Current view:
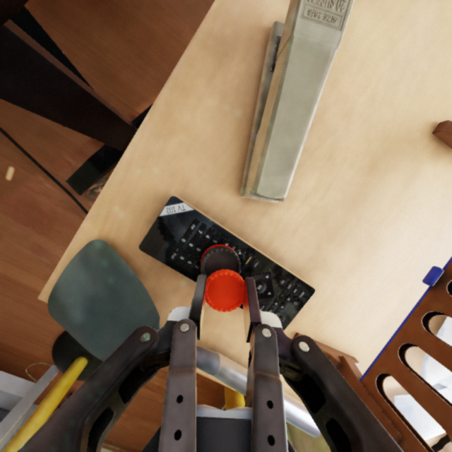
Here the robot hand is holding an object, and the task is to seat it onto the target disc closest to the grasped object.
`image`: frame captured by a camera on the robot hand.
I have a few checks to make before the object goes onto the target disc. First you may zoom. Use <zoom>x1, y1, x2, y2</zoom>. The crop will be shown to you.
<zoom>170, 220, 290, 340</zoom>
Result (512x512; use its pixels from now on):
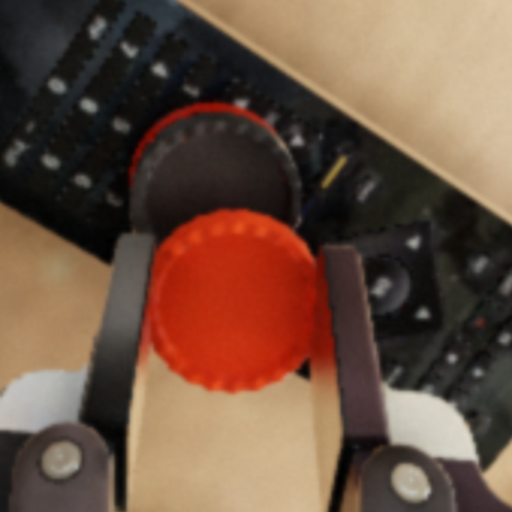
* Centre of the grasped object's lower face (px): (233, 292)
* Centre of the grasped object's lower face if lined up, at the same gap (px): (218, 215)
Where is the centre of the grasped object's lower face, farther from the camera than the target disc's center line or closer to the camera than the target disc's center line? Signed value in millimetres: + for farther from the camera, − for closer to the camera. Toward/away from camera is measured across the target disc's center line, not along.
15.8
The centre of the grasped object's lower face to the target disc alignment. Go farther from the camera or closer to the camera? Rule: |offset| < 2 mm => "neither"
Closer
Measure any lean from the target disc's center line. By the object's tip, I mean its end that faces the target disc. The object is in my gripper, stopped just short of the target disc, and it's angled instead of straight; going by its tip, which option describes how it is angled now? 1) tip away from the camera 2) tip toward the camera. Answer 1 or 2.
1
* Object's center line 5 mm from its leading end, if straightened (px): (235, 307)
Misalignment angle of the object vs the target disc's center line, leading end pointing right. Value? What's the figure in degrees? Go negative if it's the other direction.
4
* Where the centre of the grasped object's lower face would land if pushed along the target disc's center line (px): (231, 279)
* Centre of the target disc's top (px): (217, 204)
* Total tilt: 6°
